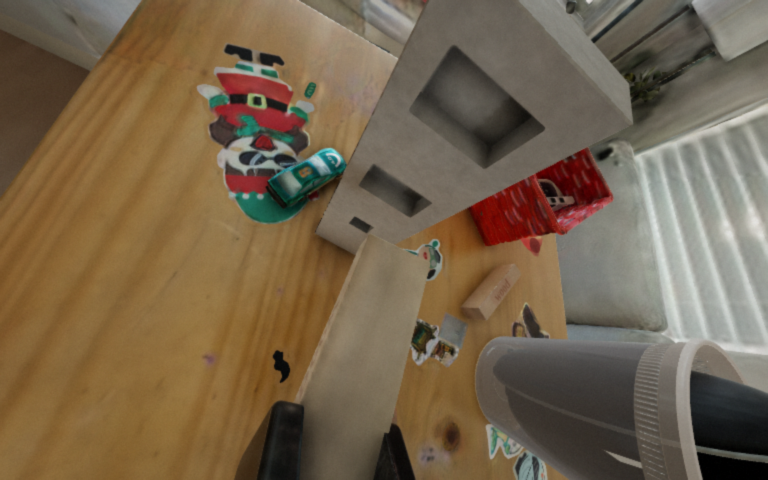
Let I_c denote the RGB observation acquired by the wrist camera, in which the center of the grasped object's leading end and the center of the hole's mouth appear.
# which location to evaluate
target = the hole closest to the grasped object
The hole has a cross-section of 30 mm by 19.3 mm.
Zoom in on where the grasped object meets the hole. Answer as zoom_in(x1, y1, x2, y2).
zoom_in(170, 20, 630, 480)
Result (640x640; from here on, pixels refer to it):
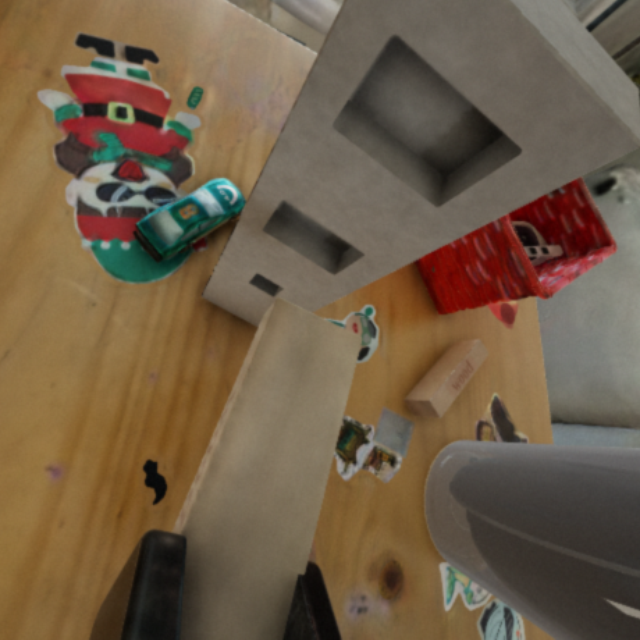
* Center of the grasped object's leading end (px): (311, 325)
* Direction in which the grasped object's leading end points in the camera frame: [0.31, -0.84, 0.45]
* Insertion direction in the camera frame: [0.37, -0.84, 0.40]
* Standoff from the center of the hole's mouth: 27.5 mm
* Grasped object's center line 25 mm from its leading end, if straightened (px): (275, 412)
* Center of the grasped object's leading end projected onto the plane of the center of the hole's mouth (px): (342, 248)
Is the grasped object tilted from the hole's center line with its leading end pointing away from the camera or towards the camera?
Away
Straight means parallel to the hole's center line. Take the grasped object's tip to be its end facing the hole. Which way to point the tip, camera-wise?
Toward the camera.
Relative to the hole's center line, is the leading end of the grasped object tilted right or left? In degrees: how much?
3.0 degrees left
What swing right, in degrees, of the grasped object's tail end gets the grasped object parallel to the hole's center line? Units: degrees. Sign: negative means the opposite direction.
-3.0
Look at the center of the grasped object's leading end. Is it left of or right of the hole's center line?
Right
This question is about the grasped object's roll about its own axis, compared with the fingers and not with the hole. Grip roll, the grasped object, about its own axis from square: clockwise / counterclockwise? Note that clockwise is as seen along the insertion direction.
Counterclockwise
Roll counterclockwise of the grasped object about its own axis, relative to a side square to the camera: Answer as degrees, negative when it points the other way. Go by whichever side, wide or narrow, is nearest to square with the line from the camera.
-15.9
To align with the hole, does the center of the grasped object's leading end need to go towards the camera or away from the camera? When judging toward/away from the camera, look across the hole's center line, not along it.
Away
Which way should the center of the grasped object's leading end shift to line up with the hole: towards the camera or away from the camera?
Away
